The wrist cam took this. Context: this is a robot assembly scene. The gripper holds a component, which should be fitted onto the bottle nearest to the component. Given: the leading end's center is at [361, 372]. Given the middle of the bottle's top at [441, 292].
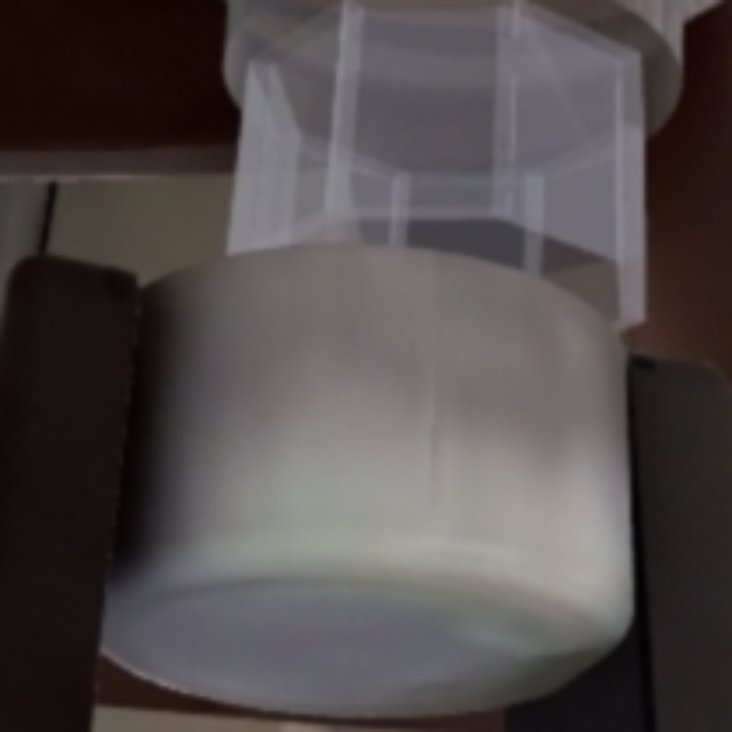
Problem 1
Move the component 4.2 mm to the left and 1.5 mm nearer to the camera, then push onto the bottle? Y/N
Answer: No. That move goes the wrong way. Tilt the component's back end 2 degrees to the left and 6 degrees further from the camera, pivoting on its leading end. Shift the component 4.2 mm to the right and 1.5 mm nearer to the camera. Then slide it straight on.
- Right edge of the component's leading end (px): [626, 376]
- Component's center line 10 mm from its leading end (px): [356, 535]
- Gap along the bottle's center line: 4.6 mm
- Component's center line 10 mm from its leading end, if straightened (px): [349, 540]
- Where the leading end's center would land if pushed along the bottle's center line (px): [366, 297]
